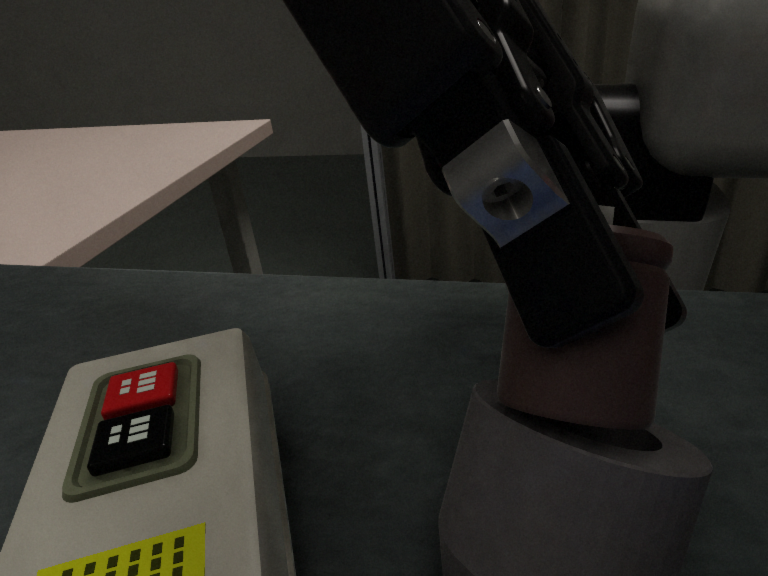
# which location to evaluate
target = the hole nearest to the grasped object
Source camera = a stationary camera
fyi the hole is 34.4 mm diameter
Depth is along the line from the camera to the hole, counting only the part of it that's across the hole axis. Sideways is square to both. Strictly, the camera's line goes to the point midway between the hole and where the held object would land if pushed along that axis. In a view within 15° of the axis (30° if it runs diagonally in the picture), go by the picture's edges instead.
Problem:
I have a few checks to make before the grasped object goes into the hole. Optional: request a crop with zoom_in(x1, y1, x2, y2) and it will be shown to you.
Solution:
zoom_in(360, 186, 750, 576)
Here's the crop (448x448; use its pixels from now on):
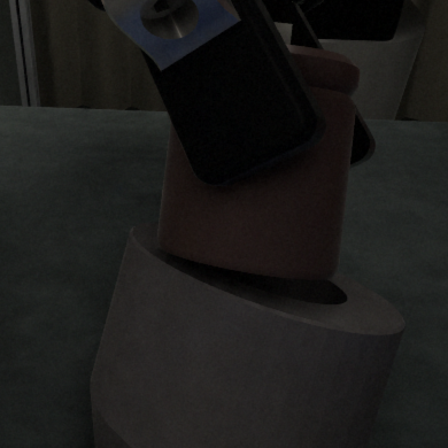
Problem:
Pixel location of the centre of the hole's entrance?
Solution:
(258, 267)
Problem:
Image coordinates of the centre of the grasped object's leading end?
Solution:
(242, 259)
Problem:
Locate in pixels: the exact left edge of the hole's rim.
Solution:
(178, 240)
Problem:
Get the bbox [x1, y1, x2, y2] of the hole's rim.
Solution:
[177, 236, 347, 304]
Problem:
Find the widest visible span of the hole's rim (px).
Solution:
178 px
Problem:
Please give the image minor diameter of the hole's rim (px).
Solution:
37 px
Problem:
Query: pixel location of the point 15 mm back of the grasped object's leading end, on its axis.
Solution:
(251, 181)
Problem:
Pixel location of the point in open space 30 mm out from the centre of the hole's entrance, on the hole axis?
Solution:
(298, 129)
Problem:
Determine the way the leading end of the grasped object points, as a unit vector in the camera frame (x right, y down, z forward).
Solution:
[-0.12, 0.99, -0.04]
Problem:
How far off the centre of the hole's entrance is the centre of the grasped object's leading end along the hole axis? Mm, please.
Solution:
3.5 mm
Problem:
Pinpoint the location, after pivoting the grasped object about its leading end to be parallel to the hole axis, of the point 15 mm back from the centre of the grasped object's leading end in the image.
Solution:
(264, 184)
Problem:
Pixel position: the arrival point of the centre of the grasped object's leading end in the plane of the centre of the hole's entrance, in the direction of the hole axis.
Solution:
(237, 276)
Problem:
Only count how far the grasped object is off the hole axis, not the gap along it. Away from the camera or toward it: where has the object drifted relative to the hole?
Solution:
Toward it
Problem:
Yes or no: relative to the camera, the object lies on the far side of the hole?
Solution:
No
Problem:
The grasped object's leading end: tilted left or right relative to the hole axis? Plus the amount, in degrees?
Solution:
Right, 9°
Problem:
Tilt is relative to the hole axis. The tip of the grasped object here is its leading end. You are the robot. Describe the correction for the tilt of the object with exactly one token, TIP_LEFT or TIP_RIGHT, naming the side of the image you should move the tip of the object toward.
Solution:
TIP_LEFT
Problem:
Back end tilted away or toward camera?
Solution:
away
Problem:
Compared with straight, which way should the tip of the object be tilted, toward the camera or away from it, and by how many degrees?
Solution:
Away from the camera, 5°
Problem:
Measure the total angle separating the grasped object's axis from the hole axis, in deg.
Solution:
10°
